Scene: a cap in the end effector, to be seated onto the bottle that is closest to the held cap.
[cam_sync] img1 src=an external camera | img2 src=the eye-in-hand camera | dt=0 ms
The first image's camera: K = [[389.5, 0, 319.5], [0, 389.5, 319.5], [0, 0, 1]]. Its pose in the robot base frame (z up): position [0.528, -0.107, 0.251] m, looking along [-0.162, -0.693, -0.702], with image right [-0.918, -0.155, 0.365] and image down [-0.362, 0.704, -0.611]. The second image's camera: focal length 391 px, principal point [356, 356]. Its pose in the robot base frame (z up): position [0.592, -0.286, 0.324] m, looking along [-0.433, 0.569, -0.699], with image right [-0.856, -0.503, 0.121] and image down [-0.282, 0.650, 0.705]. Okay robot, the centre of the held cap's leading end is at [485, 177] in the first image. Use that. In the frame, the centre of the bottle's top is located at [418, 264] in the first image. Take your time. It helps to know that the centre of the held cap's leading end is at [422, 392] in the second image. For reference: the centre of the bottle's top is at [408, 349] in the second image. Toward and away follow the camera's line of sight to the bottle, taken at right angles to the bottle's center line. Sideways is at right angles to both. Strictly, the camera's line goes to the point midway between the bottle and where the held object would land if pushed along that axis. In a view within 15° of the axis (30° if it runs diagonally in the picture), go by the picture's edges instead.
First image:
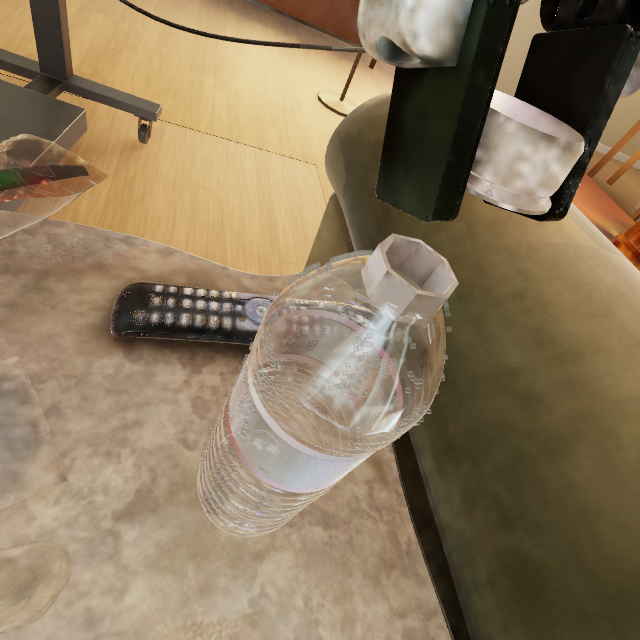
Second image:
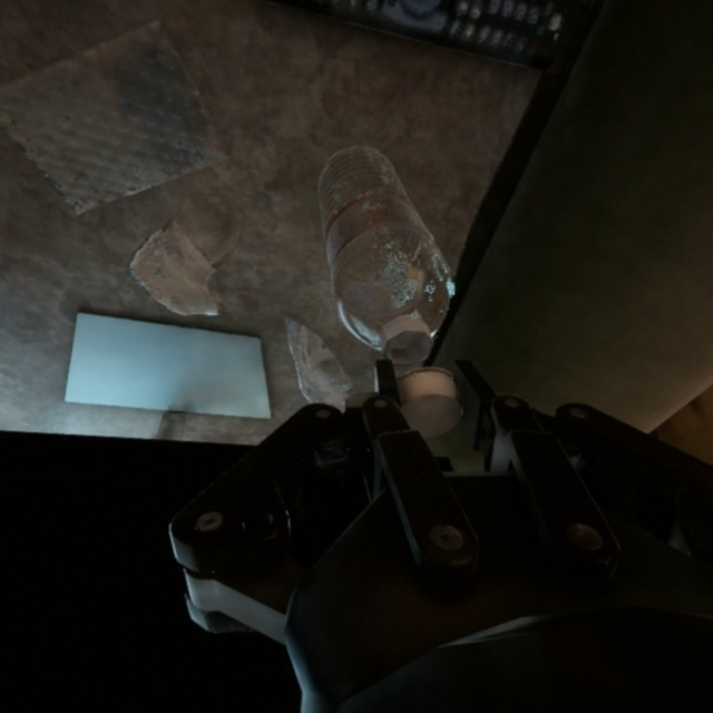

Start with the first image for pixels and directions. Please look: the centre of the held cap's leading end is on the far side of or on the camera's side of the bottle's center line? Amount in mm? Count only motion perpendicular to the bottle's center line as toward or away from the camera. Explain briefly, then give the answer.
The first image: leading end at [485, 177], bottle at [418, 264]
The second image: leading end at [422, 392], bottle at [408, 349]
Let g be the gap along the axis, d the offset away from the first image's camera, and s the offset to the right in the first image
s ≈ 0.0 mm
In the first image it looks 23.8 mm out along the axis: 0.86 g + 0.5 d = 23.8
In the second image it looks 0.6 mm across the axis (right is positive): 0.94 d + 0.34 s = 0.6
Solving: g = 27.3 mm, d = 0.6 mm
Final answer: far side, 0.6 mm

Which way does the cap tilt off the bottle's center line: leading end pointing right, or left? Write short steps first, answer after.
Leading end at [485, 177]
10 mm back along its center line: [513, 132]
If it were straight, that would be at [517, 135]
The difference has a component of 4.9 px left
At about 4.88 px/mm, that's 4.9 / 4.88 = 1.0 mm
Its tail end leans asin(1.0 / 10) = 6° that way, so its leading end points right
Final answer: right
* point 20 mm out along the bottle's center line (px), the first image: [464, 204]
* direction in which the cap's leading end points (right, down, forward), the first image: [-0.29, 0.68, 0.67]
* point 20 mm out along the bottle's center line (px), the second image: [417, 381]
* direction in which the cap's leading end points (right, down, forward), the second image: [-0.07, -0.64, 0.76]
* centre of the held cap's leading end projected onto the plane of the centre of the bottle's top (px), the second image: [409, 348]
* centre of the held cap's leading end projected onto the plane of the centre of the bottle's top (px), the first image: [419, 263]

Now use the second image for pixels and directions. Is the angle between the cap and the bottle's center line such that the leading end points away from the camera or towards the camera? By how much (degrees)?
away, 6 degrees

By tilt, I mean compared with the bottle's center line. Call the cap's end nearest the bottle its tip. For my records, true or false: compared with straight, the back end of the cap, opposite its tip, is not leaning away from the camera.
True

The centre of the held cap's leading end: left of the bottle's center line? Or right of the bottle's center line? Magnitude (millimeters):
right, 0.6 mm
